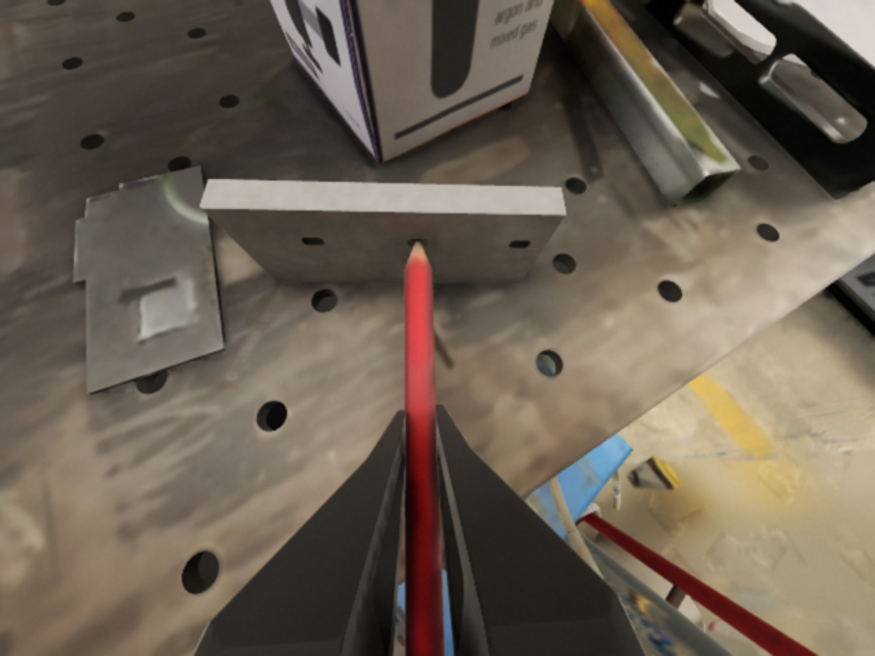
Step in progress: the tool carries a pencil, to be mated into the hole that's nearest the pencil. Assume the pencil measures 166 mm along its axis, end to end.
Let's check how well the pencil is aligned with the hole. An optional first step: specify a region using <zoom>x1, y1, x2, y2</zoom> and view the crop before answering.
<zoom>350, 170, 490, 310</zoom>
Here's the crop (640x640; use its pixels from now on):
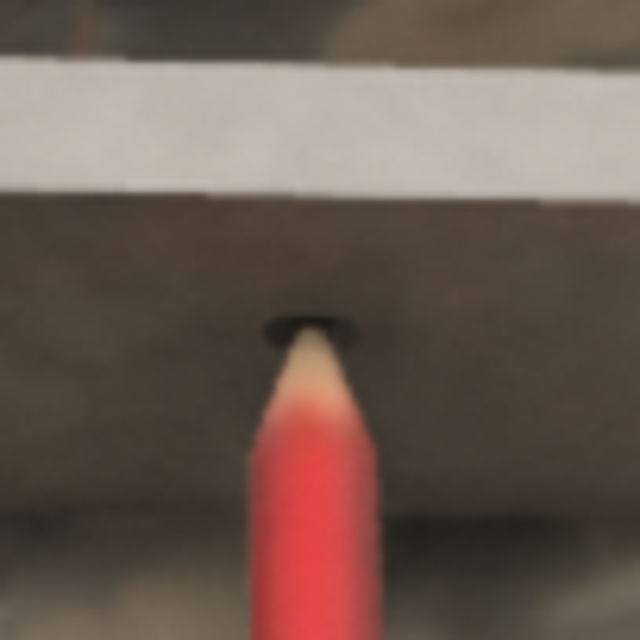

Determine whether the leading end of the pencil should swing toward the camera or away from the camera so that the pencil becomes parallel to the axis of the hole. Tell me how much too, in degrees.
away, 2 deg

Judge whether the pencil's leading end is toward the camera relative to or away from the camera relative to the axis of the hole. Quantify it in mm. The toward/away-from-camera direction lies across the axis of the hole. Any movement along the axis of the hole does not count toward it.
toward, 4.6 mm

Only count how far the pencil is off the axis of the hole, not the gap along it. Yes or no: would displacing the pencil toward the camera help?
No
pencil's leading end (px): (311, 331)
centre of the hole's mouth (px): (312, 334)
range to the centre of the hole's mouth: 14.9 cm
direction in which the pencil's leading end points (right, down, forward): [-0.04, -0.96, 0.29]
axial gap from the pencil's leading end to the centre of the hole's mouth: 3.0 mm
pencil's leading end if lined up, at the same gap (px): (312, 357)
